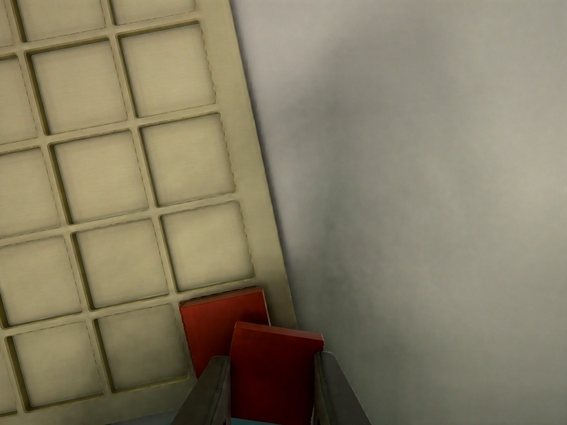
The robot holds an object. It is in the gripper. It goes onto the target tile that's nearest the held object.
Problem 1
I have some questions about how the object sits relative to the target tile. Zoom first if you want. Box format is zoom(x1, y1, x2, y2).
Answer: zoom(120, 75, 470, 425)
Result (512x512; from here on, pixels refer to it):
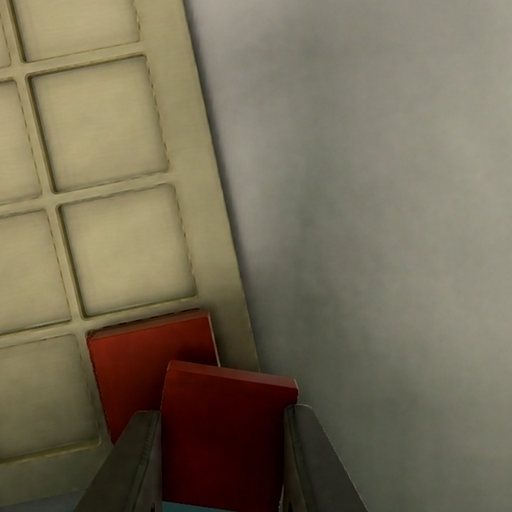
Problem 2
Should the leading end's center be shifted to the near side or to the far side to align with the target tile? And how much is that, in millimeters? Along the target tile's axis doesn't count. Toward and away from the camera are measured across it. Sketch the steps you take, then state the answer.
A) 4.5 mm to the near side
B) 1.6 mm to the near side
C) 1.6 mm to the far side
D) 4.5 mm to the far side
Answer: Leading end at (222, 430), target tile at (161, 386)
Gap along the axis ≈ 6.5 mm
Pushed straight on, it lands at (222, 414)
Its miss has a component of 20.8 px to the far side
Scale that way ≈ 4.65 px/mm
Offset = 20.8 / 4.65 = 4.5 mm
So: A
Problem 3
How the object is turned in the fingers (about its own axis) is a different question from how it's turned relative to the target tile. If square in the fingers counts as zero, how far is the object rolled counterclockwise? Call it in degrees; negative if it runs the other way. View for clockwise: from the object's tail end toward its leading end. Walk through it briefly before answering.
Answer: Across its leading end, its midline runs from (159, 420) to (285, 439)
Square in the fingers, that would run from (159, 430) to (286, 429)
So it's rolled about 9° clockwise
So: -9
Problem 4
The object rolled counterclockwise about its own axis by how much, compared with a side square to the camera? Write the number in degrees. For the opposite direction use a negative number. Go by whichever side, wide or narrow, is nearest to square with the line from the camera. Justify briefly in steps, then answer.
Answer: Across its leading end, its midline runs from (159, 420) to (285, 439)
Square to the camera, that would run from (159, 429) to (286, 430)
So it's rolled about 8° clockwise
So: -8
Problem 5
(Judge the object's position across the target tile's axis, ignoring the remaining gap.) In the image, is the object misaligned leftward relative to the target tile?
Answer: No
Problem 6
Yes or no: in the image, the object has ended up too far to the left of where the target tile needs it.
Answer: No
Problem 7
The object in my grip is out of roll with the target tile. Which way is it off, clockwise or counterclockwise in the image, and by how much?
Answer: Clockwise, by 21°.
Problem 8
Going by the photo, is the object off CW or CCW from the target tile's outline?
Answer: It's off 21° CW.
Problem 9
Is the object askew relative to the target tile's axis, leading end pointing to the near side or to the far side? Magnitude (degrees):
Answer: 1 deg to the far side
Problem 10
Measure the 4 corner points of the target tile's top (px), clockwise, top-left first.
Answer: (88, 340), (208, 315), (232, 430), (114, 456)
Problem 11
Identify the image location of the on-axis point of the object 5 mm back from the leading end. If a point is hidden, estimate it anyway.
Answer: (222, 443)
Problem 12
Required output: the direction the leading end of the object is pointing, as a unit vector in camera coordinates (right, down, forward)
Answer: [-0.02, -0.04, 1.00]
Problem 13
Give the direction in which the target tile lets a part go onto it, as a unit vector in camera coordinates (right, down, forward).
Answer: [-0.03, -0.06, 1.00]
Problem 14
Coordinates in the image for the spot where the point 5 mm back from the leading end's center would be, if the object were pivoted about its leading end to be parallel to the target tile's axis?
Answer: (222, 443)
